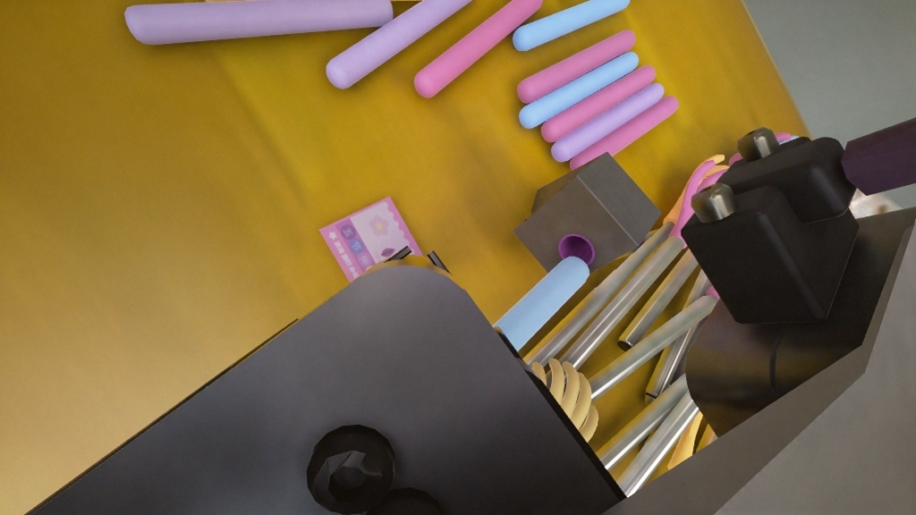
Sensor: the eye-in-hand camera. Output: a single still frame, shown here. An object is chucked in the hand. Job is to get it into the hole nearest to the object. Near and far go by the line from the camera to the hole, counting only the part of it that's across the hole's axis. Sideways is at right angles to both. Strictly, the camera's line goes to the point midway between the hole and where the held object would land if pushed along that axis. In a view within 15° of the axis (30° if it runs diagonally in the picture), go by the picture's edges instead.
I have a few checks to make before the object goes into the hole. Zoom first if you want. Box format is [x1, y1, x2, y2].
[490, 220, 620, 350]
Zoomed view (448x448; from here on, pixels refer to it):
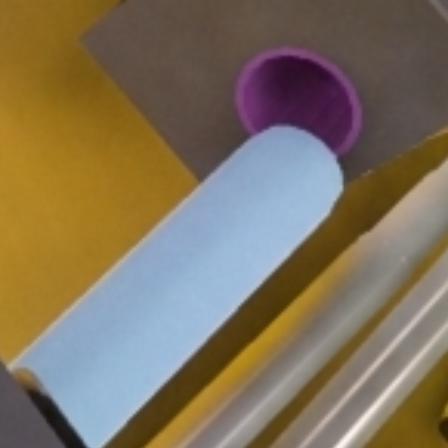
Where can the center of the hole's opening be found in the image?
(296, 107)
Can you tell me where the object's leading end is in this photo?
(304, 160)
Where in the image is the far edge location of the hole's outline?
(266, 142)
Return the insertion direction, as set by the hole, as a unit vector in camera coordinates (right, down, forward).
[0.61, -0.45, 0.65]
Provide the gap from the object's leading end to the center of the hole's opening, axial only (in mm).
5.1
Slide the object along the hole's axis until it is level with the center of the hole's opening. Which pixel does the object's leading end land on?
(320, 141)
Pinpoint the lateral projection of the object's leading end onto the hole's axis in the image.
(279, 125)
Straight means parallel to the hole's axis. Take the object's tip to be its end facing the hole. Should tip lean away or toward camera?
away
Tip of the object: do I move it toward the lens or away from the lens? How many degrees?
Away from the lens, 17°
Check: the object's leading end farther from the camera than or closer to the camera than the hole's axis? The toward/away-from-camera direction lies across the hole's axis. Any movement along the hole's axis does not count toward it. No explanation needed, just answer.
Farther
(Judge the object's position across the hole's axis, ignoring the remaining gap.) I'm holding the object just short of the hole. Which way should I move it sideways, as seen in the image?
Left.
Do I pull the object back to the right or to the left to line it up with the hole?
left
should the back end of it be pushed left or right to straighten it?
right
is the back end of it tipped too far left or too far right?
left
